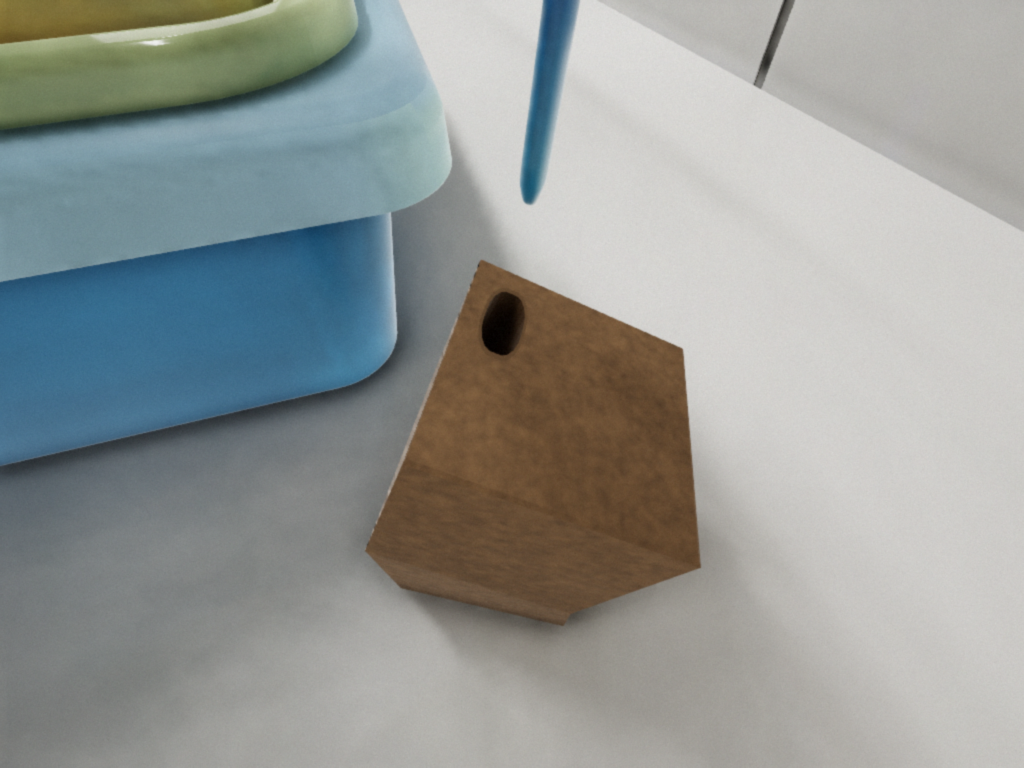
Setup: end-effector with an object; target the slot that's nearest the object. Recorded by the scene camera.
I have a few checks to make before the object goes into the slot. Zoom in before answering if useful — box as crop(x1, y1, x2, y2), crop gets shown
crop(240, 0, 800, 560)
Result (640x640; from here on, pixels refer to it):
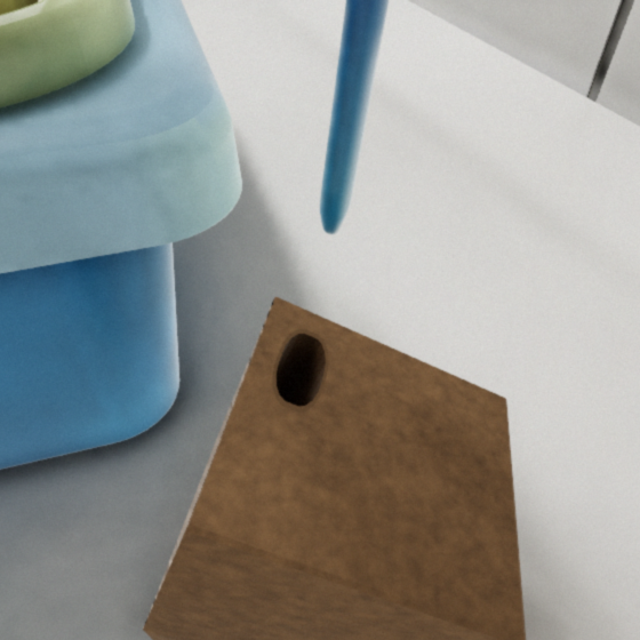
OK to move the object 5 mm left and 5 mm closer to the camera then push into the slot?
No. That move goes the wrong way. Tilt the object's back end 13.4° right and 7.6° farther from the camera, pivoting on its leading end. Move the object 5 mm right and 5 mm closer to the camera. Then push it straight in.
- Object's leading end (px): (331, 227)
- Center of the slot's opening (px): (301, 367)
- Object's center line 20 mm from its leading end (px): (359, 55)
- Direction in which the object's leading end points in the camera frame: [-0.10, 0.54, 0.84]
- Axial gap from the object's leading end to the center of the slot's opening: 21 mm
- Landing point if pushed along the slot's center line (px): (282, 334)
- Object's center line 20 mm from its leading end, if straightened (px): (406, 64)
